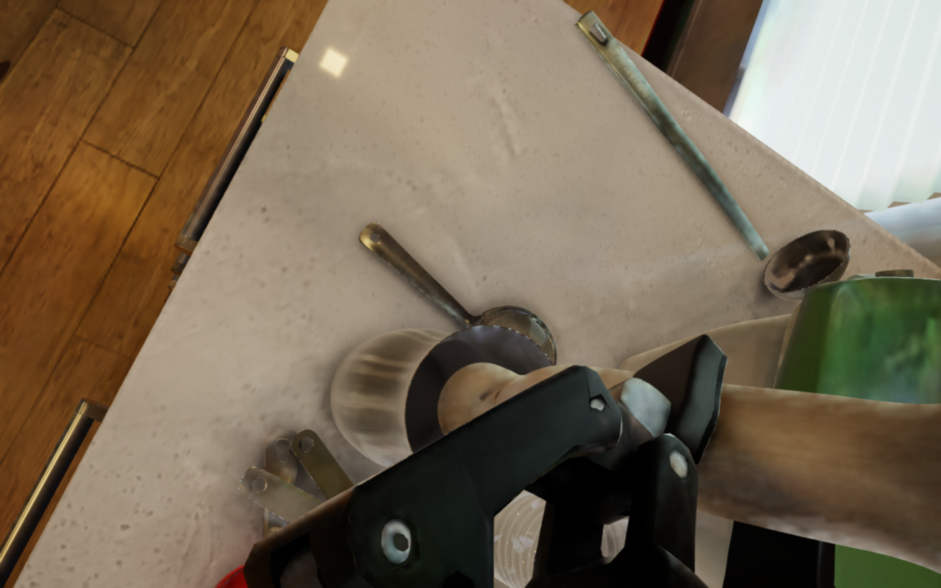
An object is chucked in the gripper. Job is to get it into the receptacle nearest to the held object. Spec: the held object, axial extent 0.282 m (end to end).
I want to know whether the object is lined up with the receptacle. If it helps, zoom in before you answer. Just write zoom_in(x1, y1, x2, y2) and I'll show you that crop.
zoom_in(260, 228, 620, 588)
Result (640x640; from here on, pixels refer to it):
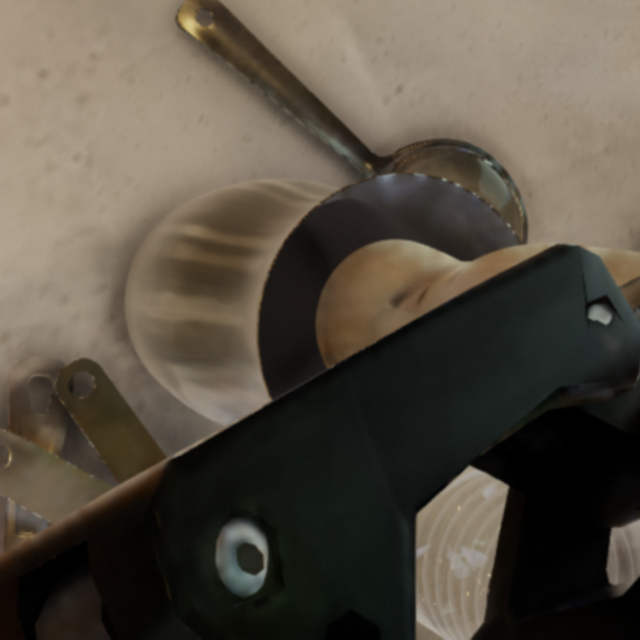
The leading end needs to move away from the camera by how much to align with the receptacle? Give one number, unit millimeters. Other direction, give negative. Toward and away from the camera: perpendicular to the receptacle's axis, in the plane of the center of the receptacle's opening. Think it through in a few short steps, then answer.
Leading end at (393, 322), receptacle at (405, 326)
Gap along the axis ≈ 2.9 mm
Pushed straight in, it lands at (389, 321)
Its miss has a component of 17.2 px nearer to the camera
Scale that way ≈ 3.54 px/mm
Offset = 17.2 / 3.54 = 4.9 mm
Answer: 4.9
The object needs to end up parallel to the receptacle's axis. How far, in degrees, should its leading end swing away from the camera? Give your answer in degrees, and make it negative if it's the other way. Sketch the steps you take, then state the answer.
Leading end at (393, 322)
10 mm back along its center line: (406, 324)
If it were straight, that would be at (409, 324)
The difference has a component of 3.7 px nearer to the camera
At about 3.66 px/mm, that's 3.7 / 3.66 = 1.0 mm
Its back end leans asin(1.0 / 10) = 6° that way, so its leading end points further from the camera
Answer: -6
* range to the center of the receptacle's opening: 35.1 cm
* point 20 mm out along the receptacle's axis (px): (439, 331)
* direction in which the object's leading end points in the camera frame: [-0.29, 0.09, 0.95]
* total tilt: 6°
